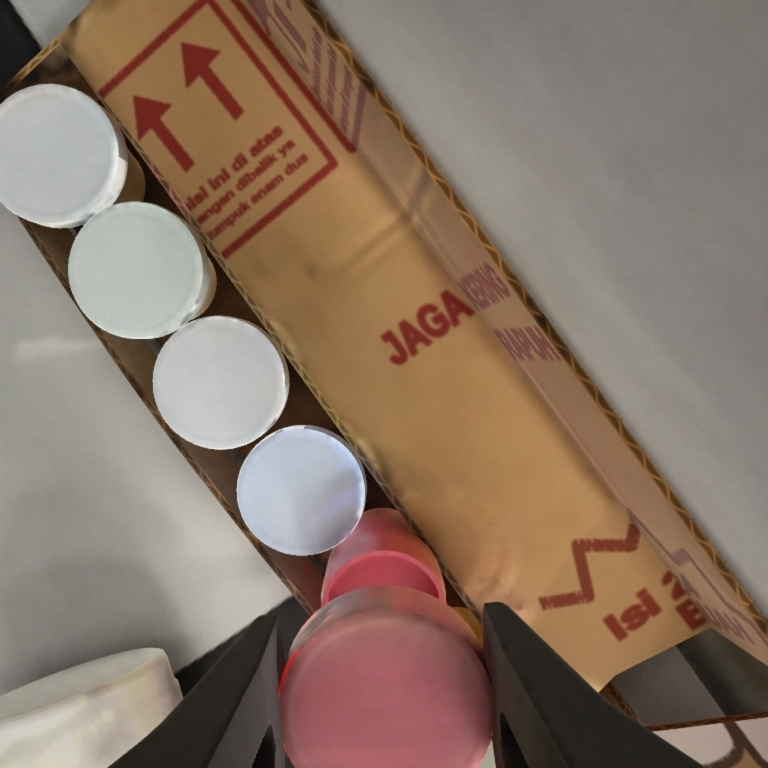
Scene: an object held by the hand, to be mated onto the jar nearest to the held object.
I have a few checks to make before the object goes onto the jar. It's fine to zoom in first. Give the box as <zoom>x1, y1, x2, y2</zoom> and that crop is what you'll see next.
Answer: <zoom>130, 328, 570, 768</zoom>
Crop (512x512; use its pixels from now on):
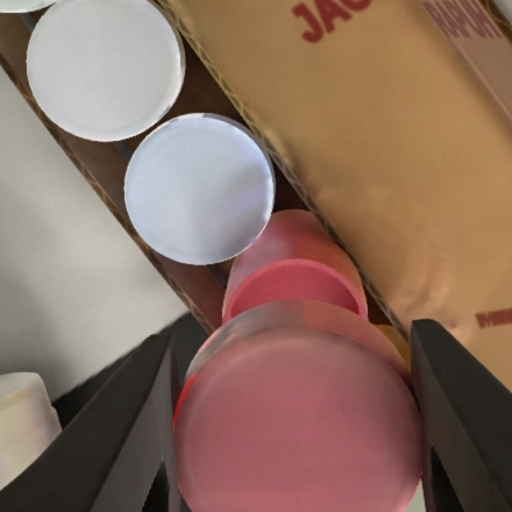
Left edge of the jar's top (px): (221, 334)
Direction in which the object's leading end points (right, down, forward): [-0.01, -0.11, 0.99]

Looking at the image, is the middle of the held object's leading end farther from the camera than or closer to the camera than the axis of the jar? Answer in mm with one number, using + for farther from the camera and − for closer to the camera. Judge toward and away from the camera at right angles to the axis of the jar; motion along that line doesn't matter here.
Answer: -2

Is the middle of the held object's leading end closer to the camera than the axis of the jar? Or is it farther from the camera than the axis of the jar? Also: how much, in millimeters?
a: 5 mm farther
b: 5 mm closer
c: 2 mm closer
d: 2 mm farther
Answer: c
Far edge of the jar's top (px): (297, 404)
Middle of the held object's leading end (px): (297, 413)
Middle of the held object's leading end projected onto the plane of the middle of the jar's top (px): (295, 318)

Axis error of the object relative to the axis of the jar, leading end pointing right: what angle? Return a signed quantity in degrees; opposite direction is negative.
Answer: 0

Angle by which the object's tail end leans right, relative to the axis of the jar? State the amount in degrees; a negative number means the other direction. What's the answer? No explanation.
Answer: 0

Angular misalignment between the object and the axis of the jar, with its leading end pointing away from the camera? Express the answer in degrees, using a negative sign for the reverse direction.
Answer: -3

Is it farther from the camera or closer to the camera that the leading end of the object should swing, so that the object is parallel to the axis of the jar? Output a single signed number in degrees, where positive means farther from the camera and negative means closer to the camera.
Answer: 3
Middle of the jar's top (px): (295, 331)
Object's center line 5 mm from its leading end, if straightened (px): (298, 430)
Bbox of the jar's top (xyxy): [221, 259, 368, 404]

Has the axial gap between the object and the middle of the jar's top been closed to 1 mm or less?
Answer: No
